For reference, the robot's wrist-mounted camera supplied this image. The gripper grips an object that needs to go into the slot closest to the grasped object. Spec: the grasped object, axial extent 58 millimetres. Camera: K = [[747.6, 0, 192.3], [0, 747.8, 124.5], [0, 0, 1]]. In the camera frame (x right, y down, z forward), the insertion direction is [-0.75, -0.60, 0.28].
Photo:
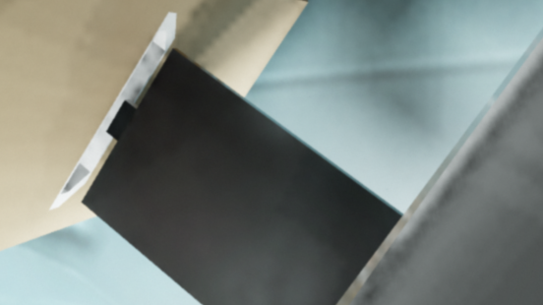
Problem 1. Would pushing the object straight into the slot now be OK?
Yes. It's lined up and straight, so slide it straight in.
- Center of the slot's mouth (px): (117, 114)
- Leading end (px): (117, 115)
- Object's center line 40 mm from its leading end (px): (328, 281)
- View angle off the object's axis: 68°
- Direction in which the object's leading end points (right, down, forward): [-0.76, -0.58, 0.28]
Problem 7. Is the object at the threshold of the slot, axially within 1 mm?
Yes
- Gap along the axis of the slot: 0.0001 m
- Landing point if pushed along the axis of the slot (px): (117, 115)
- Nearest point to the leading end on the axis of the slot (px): (118, 114)
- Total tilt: 1°
